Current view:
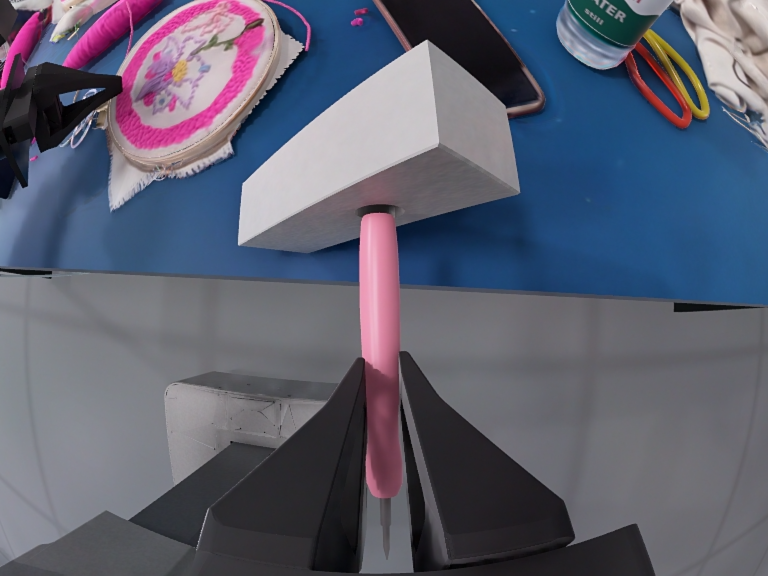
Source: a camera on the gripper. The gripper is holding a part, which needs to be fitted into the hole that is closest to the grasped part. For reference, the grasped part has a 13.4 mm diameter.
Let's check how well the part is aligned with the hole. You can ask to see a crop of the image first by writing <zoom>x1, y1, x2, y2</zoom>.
<zoom>240, 190, 490, 440</zoom>
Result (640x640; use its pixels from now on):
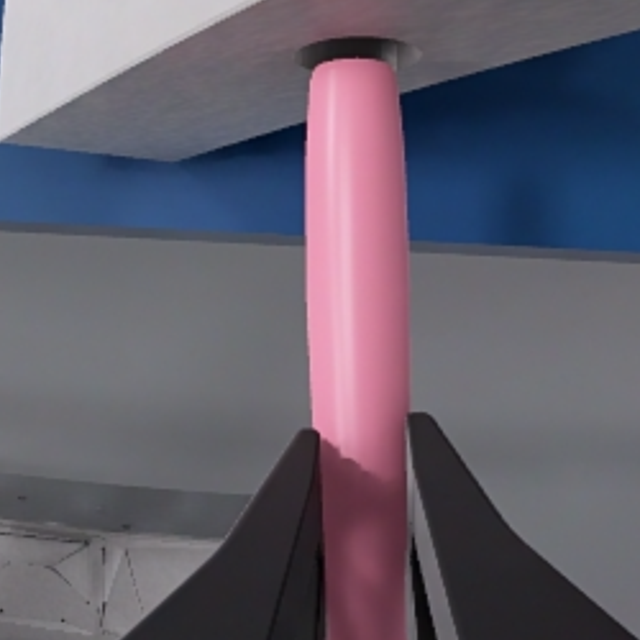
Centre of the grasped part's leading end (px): [353, 69]
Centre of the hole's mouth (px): [357, 57]
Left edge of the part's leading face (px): [310, 70]
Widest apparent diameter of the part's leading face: 87 px
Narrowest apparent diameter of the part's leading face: 24 px
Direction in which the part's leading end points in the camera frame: [-0.02, -1.00, 0.07]
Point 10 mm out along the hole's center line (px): [358, 125]
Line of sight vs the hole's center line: 72.2 degrees
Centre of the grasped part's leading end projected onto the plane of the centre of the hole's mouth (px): [353, 47]

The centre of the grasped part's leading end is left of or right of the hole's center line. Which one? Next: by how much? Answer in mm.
Left, 1 mm

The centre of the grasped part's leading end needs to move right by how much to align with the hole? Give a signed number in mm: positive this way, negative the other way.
1

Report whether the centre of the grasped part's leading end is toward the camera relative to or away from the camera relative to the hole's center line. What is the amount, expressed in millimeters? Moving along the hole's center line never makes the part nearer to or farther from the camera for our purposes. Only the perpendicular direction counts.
Toward, 4 mm

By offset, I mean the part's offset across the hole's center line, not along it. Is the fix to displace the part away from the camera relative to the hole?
Yes
